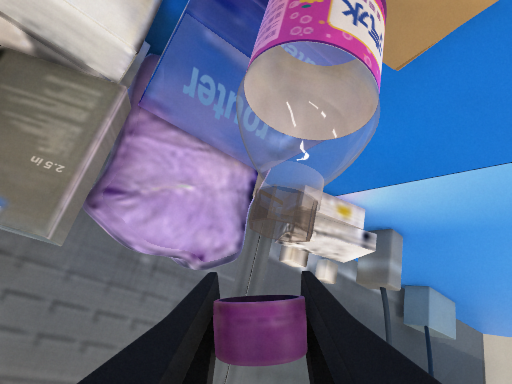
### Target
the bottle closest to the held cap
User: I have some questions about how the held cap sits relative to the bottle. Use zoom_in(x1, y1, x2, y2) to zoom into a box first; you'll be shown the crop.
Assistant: zoom_in(150, 180, 350, 380)
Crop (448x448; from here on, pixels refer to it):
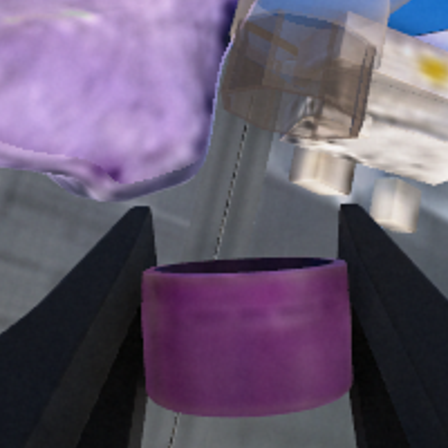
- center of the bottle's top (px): [290, 115]
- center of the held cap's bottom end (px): [244, 264]
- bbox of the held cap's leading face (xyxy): [140, 256, 347, 275]
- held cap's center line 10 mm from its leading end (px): [247, 337]
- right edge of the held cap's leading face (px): [347, 260]
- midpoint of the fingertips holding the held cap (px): [246, 235]
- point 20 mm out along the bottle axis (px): [264, 237]
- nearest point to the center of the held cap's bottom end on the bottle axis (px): [257, 270]
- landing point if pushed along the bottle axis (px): [278, 107]
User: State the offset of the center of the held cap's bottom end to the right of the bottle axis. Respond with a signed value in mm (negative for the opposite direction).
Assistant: -2.1
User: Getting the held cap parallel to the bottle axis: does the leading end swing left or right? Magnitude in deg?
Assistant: right, 15.5°
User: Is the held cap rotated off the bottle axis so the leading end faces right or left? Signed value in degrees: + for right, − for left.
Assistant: -15.5
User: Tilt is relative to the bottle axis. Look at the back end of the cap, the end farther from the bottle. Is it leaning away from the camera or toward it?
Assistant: Away
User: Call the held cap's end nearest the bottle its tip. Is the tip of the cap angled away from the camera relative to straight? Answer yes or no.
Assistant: no
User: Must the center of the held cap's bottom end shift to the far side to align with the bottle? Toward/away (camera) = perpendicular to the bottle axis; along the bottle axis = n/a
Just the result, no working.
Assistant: yes
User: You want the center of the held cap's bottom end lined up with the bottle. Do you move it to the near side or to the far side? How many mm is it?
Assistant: far side, 2.6 mm
